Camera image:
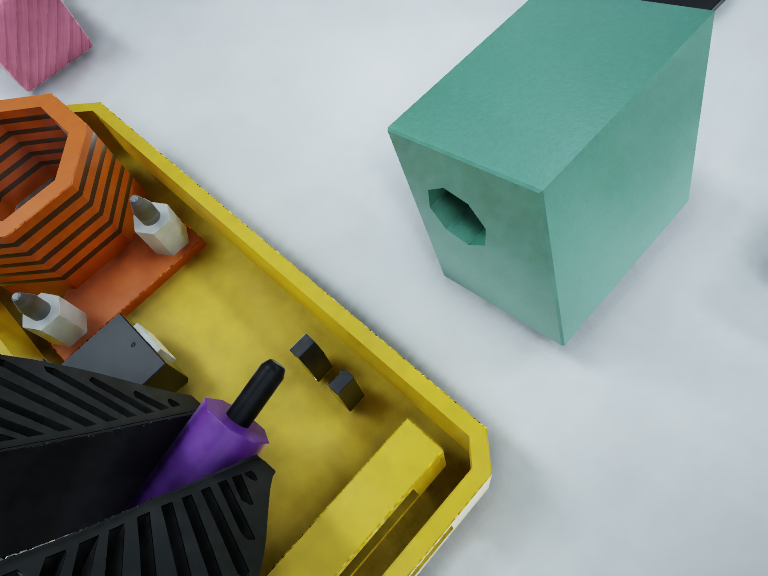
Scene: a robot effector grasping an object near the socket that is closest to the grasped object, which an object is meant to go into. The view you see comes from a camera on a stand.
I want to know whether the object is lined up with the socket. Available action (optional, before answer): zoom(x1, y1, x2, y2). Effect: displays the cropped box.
zoom(80, 116, 540, 576)
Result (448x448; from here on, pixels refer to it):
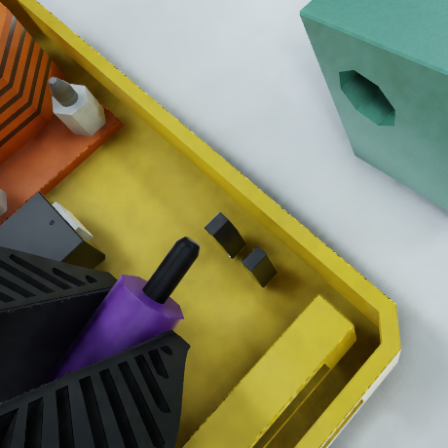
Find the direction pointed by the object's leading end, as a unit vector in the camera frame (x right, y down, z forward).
[0.58, -0.81, 0.05]
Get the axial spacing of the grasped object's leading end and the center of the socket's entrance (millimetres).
54 mm
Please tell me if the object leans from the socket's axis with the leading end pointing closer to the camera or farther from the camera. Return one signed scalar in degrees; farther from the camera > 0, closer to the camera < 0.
-11
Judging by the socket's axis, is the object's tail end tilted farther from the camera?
yes
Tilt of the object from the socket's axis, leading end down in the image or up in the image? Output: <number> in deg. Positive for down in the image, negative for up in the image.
-10
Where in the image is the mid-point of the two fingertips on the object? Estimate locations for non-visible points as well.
(118,355)
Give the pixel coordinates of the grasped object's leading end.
(192,241)
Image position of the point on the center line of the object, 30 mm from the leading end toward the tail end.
(114,351)
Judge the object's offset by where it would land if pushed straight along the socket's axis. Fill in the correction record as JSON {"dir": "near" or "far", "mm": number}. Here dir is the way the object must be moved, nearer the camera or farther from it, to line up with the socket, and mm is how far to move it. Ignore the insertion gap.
{"dir": "near", "mm": 2}
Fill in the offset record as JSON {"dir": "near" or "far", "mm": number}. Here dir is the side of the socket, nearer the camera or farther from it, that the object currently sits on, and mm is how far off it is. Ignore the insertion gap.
{"dir": "far", "mm": 2}
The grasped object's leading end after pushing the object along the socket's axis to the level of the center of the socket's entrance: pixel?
(349,86)
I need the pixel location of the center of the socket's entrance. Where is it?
(366,99)
